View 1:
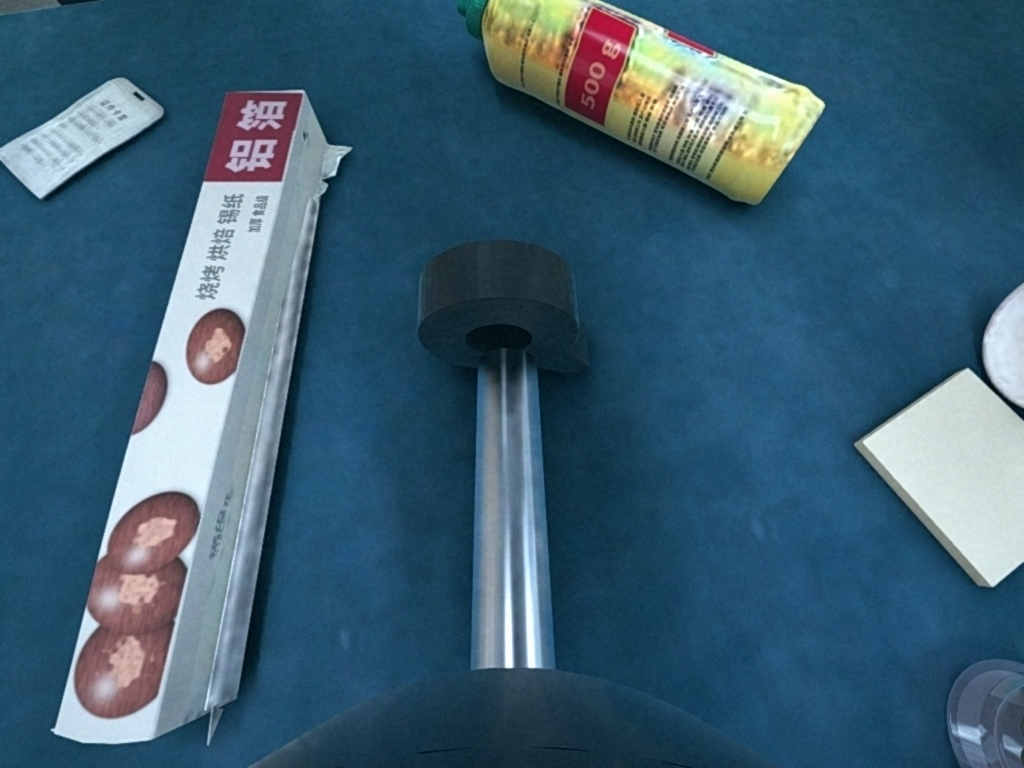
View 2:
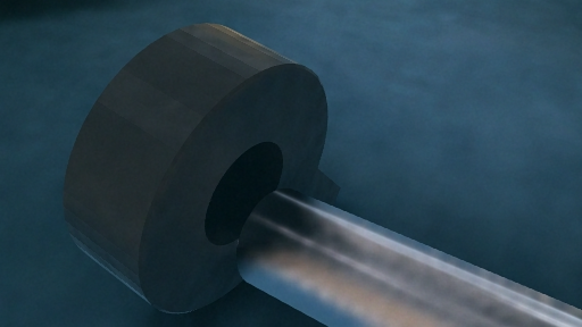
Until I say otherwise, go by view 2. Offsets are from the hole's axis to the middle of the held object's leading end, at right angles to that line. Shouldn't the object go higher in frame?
Yes
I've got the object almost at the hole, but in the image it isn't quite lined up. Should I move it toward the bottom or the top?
top
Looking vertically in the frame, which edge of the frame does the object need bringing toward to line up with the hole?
The top edge
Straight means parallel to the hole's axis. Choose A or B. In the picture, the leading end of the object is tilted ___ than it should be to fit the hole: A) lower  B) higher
A
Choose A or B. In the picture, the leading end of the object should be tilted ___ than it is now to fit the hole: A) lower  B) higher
B
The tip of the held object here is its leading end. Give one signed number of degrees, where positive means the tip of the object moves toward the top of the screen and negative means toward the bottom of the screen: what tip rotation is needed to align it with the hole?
6
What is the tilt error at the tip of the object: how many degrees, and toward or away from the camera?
11° away from the camera
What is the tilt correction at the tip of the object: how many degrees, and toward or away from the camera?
11° toward the camera
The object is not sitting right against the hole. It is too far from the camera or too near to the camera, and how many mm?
Too far from the camera, by 16 mm.
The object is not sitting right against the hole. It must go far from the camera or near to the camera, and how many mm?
Near to the camera, by 16 mm.
